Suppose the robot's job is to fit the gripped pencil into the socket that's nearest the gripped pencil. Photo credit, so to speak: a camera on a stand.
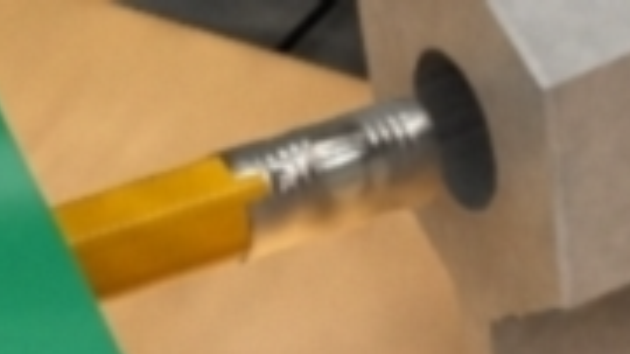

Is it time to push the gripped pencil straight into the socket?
No. Swing the gripped pencil's tail end 4.7 degrees down in the image and 7.5 degrees away from the camera, pivoting on its leading end. Then push it straight in.

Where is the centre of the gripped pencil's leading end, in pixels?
(413, 150)

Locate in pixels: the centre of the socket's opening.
(453, 131)

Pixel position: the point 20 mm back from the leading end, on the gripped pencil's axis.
(164, 231)

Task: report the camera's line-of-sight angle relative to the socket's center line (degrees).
68.5 degrees

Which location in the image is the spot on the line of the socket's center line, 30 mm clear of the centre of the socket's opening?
(78, 291)

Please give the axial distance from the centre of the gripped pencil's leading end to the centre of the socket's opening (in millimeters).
3.6 mm

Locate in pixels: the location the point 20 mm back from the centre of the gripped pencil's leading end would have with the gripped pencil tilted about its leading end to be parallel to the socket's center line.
(162, 258)

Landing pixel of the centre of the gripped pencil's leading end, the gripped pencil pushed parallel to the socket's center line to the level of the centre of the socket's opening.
(458, 131)

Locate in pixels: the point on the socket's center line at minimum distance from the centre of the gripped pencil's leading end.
(408, 150)

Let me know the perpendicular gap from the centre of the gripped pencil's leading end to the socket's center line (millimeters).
0.8 mm
